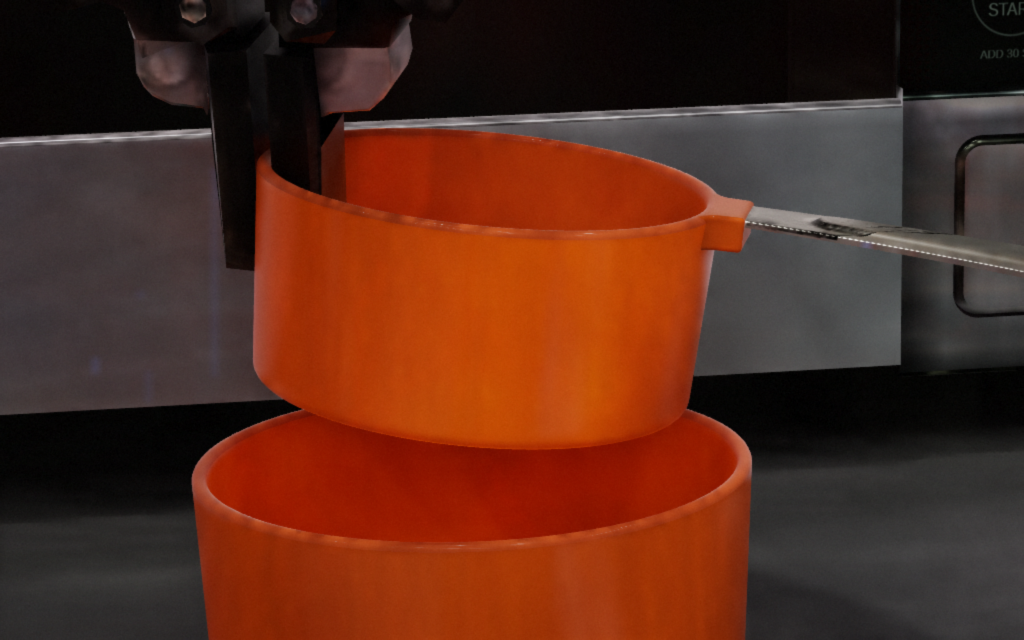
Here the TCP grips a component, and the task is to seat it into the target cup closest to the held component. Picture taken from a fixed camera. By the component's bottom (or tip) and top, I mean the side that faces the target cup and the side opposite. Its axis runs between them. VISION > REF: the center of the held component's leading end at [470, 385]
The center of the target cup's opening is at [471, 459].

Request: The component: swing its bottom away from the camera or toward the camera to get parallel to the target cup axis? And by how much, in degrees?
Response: Toward, 1.0°
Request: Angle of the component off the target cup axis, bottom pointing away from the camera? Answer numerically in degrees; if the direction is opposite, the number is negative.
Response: 1.0
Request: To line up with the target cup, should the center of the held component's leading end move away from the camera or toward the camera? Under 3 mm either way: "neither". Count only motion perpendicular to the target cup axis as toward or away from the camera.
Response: Toward
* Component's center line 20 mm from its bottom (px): [481, 264]
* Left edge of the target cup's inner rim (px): [205, 468]
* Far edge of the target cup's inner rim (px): [469, 389]
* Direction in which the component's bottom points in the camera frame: [-0.09, 0.96, 0.25]
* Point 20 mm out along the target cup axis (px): [467, 336]
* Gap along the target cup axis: 9 mm
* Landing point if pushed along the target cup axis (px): [472, 441]
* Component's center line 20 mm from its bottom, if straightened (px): [466, 263]
